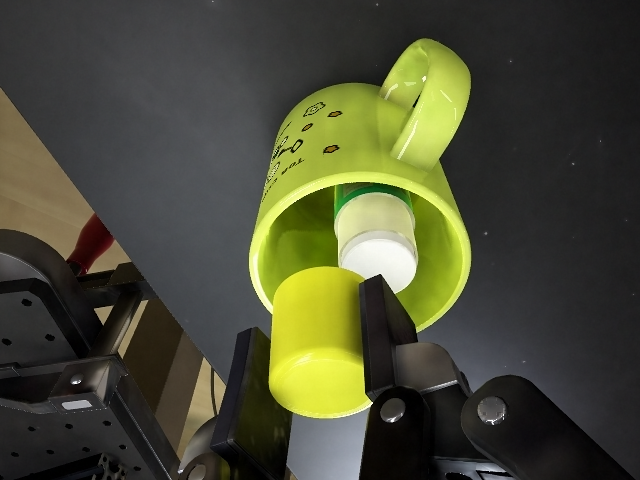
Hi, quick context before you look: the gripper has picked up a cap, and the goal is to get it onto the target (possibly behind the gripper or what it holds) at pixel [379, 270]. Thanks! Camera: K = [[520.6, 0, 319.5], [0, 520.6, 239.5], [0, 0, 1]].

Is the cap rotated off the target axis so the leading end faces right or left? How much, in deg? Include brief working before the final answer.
Leading end at (325, 303)
20 mm back along its center line: (326, 358)
If it were straight, that would be at (323, 354)
The difference has a component of 2.7 px right
At about 3.73 px/mm, that's 2.7 / 3.73 = 0.7 mm
Its rear end leans asin(0.7 / 20) = 2° that way, so its leading end points left
=> left, 2°
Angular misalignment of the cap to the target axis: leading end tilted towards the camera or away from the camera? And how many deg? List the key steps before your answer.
If it were straight, the cap would be seen about 43° from end-on
It's seen about 48° from end-on
Its rear end leans 48 - 43 = 5° away from the camera, so its leading end points towards the camera
=> towards, 5°
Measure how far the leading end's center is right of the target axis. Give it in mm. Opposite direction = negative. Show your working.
Leading end at (325, 303), target at (379, 270)
Gap along the axis ≈ 19.4 mm
Pushed straight on, it lands at (326, 262)
Its miss has a component of 52.5 px left
Scale that way ≈ 3.04 px/mm
Offset = 52.5 / 3.04 = 17.3 mm
=> -17.3
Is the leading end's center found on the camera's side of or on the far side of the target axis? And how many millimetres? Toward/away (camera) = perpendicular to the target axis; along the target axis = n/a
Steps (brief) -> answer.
Leading end at (325, 303), target at (379, 270)
Gap along the axis ≈ 19.4 mm
Pushed straight on, it lands at (326, 262)
Its miss has a component of 9.9 px towards the camera
Scale that way ≈ 2.37 px/mm
Offset = 9.9 / 2.37 = 4.2 mm
=> camera's side, 4.2 mm
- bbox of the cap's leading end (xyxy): [273, 266, 376, 335]
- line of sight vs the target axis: 40°
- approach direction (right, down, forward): [0.03, -0.59, 0.81]
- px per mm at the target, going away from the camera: 2.3
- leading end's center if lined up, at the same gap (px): (383, 311)
